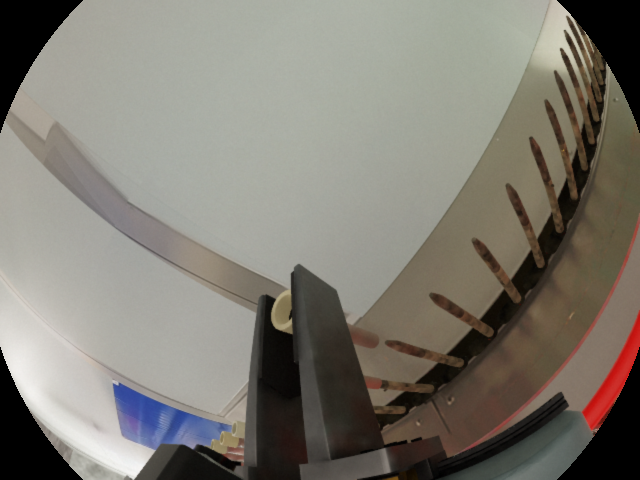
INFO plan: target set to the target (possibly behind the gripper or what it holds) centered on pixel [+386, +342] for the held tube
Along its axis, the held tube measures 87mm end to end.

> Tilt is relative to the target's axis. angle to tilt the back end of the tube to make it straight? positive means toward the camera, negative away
-15°
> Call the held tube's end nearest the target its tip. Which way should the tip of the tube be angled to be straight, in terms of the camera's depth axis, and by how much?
Toward the camera, 15°
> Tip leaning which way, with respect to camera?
Away from the camera.
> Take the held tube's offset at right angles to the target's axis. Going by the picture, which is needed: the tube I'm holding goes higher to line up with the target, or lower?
higher
